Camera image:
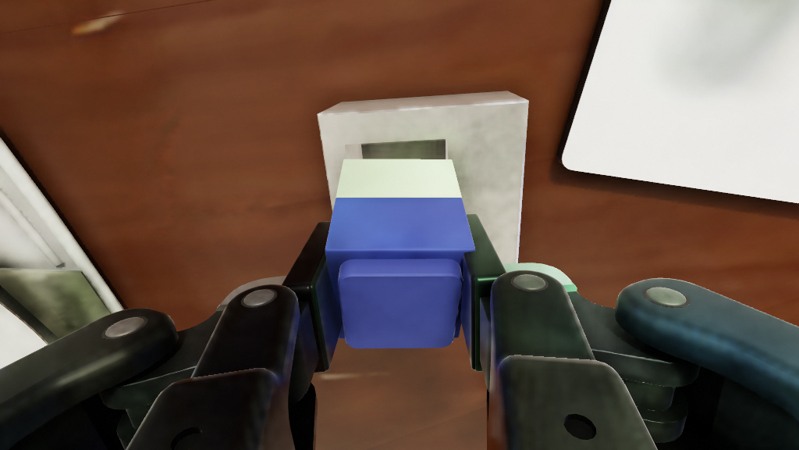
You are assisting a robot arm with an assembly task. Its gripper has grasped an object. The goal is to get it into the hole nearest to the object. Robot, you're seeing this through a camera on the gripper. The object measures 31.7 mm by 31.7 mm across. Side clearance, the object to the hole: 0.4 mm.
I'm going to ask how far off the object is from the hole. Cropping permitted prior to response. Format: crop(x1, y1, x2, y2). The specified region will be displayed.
crop(270, 10, 590, 330)
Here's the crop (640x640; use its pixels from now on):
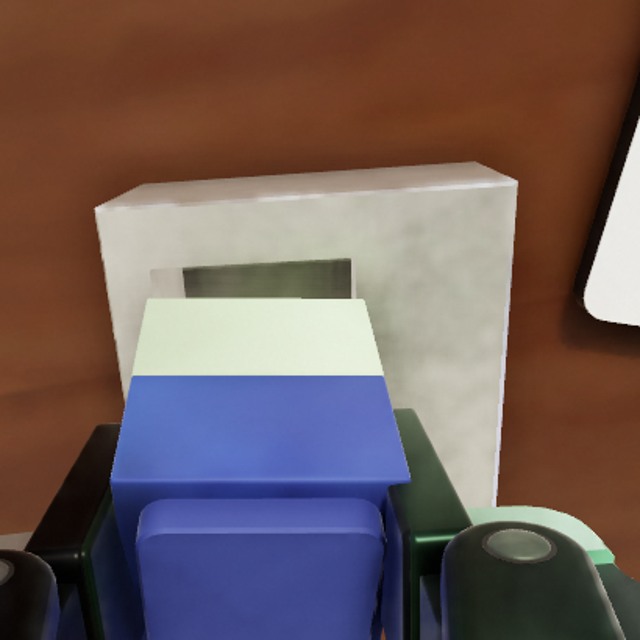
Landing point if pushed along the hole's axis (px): (258, 372)

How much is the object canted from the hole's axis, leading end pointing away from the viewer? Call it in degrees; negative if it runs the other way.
-12.9

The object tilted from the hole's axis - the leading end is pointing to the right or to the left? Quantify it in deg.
Left, 8.6°

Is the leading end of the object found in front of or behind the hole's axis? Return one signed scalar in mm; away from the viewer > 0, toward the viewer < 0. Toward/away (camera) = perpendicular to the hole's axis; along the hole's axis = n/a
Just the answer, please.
1.8
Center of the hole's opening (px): (258, 362)
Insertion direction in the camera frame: [0.08, -0.41, 0.91]
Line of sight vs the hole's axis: 19.7°
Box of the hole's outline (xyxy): [149, 257, 359, 453]
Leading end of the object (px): (255, 386)

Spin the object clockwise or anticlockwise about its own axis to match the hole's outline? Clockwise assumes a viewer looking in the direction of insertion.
Anticlockwise

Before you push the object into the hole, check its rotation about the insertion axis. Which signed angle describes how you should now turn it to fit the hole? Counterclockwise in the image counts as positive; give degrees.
+5.2°
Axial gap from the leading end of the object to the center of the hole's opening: 6.4 mm
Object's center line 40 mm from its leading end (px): (259, 585)
